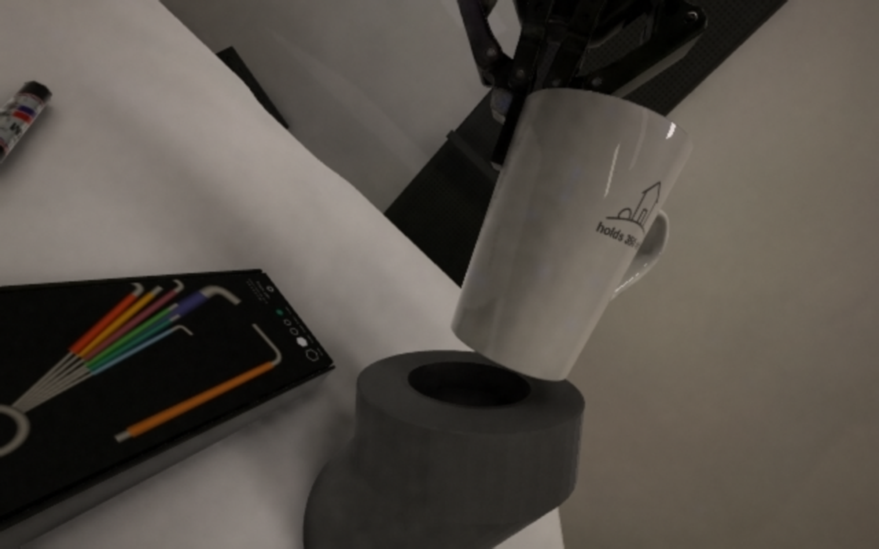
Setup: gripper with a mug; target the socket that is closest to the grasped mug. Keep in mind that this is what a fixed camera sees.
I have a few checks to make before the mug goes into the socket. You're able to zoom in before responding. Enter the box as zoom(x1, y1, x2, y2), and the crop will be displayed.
zoom(300, 0, 800, 500)
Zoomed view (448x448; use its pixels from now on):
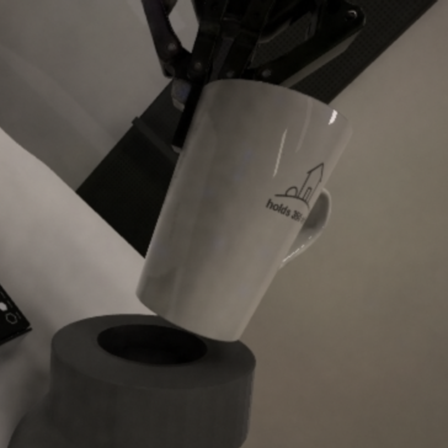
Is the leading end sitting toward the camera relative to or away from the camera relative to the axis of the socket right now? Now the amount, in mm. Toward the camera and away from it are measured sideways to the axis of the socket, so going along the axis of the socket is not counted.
Can't tell exactly from this view: somewhere between 15.0 mm toward and 5.0 mm toward. A closer look or another angle would help.
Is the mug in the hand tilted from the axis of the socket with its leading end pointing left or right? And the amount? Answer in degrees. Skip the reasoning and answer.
left, 18°
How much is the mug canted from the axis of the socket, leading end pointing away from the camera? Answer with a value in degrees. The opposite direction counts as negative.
3
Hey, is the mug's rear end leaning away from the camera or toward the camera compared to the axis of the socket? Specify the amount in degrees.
toward, 3°
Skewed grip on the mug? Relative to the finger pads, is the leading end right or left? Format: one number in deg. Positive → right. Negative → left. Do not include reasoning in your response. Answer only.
-1
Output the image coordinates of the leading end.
(186, 311)
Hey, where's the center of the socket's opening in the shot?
(151, 341)
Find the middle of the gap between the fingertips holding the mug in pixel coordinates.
(185, 153)
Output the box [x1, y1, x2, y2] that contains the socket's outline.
[96, 324, 207, 364]
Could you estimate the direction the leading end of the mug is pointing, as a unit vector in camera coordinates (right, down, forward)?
[-0.36, 0.92, 0.16]
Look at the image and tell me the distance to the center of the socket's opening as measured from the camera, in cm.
24.1 cm
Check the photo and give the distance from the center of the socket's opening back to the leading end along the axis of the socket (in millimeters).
24.7 mm
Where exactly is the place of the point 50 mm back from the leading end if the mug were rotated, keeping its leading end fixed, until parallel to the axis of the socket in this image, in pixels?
(192, 232)
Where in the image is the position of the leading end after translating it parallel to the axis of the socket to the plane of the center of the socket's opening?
(183, 349)
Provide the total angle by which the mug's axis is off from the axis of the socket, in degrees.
18°
